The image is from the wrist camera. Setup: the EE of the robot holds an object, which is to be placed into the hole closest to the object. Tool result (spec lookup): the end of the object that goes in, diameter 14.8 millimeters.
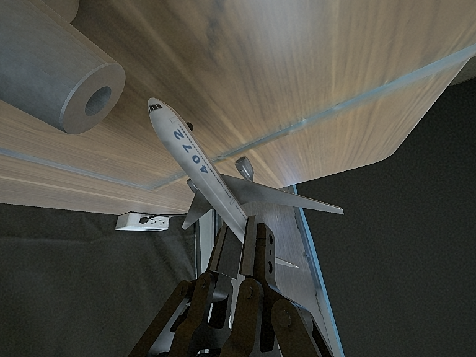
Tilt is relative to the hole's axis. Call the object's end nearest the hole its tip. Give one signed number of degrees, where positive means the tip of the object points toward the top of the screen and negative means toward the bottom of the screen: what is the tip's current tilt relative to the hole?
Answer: 21
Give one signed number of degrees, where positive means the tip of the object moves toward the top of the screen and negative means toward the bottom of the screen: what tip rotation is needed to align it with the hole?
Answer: -21
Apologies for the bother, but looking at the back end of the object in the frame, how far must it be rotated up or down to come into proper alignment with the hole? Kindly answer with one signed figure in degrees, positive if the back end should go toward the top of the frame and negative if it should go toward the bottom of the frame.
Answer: +21°
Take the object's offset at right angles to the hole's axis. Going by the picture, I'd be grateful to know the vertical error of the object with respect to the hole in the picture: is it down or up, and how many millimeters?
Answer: Up, 15 mm
